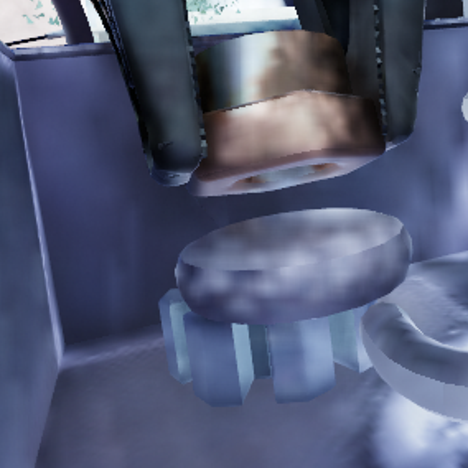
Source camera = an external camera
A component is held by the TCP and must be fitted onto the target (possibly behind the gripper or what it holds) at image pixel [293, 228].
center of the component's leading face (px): (286, 177)
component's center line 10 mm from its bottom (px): (273, 106)
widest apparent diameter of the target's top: 223 px
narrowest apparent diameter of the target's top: 49 px
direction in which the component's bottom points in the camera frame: [0.20, 0.97, -0.12]
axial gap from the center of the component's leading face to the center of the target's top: 7 mm
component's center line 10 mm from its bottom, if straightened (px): (277, 102)
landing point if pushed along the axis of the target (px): (292, 228)
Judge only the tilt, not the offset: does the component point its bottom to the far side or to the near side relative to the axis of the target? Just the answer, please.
near side
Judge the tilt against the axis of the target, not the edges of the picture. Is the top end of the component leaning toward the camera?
No
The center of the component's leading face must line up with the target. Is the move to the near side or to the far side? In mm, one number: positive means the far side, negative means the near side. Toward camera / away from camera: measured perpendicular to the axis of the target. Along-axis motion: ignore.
0
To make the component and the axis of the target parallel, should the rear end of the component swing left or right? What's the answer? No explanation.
right
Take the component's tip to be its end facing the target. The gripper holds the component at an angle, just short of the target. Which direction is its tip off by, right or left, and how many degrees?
Right, 3.8 degrees
